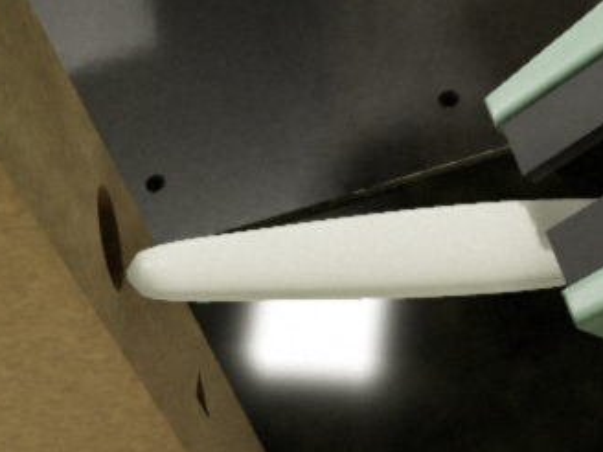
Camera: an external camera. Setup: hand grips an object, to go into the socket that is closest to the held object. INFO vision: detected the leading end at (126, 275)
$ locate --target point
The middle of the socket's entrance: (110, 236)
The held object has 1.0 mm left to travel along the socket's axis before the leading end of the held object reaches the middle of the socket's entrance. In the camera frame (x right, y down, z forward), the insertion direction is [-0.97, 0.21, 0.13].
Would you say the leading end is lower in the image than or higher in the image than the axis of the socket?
lower
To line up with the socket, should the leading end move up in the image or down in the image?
up
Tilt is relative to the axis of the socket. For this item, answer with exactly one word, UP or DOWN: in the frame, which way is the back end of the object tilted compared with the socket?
DOWN
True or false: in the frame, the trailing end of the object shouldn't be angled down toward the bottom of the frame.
True
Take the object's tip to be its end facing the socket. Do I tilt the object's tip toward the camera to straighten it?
No.
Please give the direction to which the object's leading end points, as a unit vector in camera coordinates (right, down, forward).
[-0.98, 0.09, -0.18]
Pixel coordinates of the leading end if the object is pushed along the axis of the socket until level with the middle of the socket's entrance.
(119, 277)
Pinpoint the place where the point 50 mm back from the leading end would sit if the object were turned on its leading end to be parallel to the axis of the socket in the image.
(546, 177)
